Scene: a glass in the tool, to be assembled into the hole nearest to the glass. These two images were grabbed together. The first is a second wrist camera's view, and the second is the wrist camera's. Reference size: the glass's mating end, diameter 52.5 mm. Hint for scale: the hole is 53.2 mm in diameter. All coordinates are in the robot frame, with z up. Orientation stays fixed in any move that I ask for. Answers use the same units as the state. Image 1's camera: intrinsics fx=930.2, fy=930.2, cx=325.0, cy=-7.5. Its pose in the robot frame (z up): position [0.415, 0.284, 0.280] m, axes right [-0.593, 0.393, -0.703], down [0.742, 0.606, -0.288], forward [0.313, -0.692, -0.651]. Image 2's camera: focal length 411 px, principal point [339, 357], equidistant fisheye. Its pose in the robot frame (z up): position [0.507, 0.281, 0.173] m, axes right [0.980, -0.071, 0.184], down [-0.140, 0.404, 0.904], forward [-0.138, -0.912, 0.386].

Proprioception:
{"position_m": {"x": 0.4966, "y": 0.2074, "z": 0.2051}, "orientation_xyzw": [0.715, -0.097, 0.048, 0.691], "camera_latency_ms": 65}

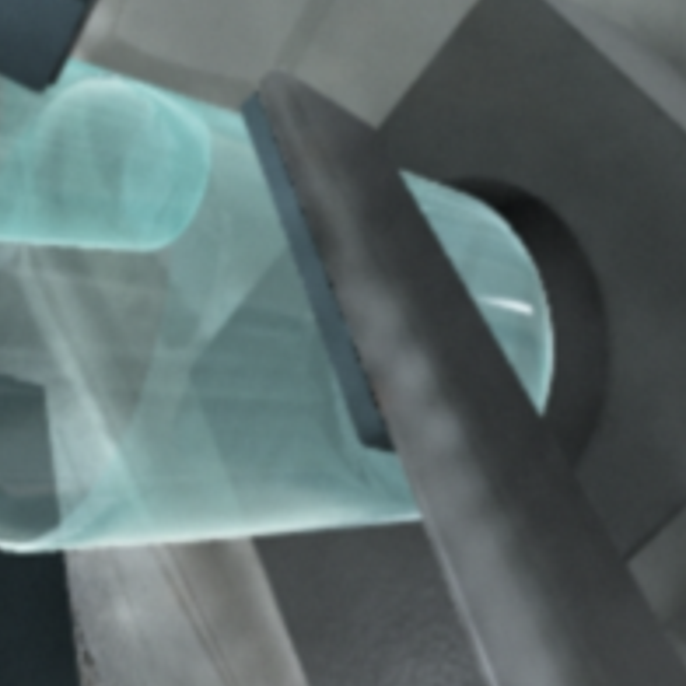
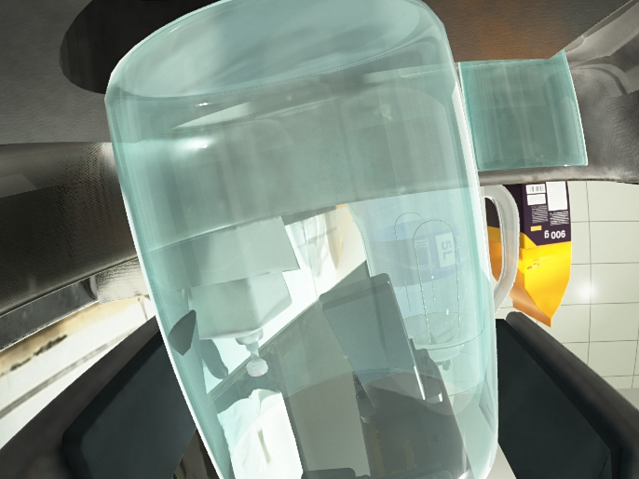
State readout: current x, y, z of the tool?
{"x": 0.4966, "y": 0.2074, "z": 0.2051}
